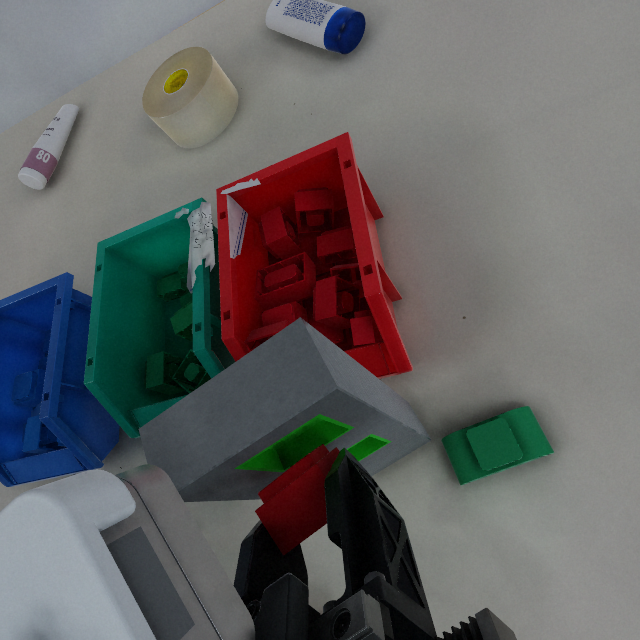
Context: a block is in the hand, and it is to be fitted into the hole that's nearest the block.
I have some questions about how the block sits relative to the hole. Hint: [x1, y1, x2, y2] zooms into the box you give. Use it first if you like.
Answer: [150, 350, 410, 610]
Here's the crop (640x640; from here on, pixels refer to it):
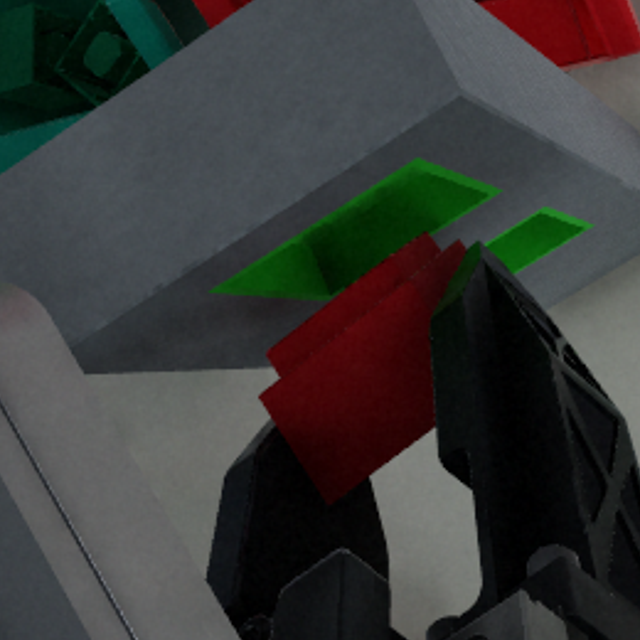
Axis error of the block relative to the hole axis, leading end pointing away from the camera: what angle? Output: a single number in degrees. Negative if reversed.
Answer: -13.5
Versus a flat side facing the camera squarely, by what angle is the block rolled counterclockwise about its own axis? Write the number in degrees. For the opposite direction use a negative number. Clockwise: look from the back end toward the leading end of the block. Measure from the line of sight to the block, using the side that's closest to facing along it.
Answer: 24.0
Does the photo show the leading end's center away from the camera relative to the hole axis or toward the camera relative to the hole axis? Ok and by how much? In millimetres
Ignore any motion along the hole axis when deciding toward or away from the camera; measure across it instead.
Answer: toward, 1.1 mm
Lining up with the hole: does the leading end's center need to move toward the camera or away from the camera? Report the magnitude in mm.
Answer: away, 1.1 mm
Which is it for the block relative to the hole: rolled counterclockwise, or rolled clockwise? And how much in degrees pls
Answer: counterclockwise, 2.8 degrees
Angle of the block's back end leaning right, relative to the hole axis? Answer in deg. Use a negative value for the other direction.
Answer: 11.2
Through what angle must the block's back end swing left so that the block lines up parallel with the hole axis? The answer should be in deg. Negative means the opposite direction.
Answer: 11.2
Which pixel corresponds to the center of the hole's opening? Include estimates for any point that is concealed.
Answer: (367, 237)
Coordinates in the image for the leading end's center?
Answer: (349, 288)
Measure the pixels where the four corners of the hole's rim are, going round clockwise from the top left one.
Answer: (224, 286), (411, 166), (490, 194), (330, 295)
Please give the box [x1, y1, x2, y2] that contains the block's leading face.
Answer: [257, 226, 430, 358]
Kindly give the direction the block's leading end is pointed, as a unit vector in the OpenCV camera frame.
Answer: [-0.60, -0.77, 0.24]
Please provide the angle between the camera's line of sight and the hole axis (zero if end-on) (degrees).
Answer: 73.8 degrees
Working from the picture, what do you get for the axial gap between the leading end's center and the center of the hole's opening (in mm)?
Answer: 6.7 mm
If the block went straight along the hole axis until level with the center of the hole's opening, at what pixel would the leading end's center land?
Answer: (333, 251)
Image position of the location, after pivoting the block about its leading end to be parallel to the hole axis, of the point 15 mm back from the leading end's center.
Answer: (386, 376)
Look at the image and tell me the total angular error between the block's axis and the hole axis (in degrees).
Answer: 17.4 degrees
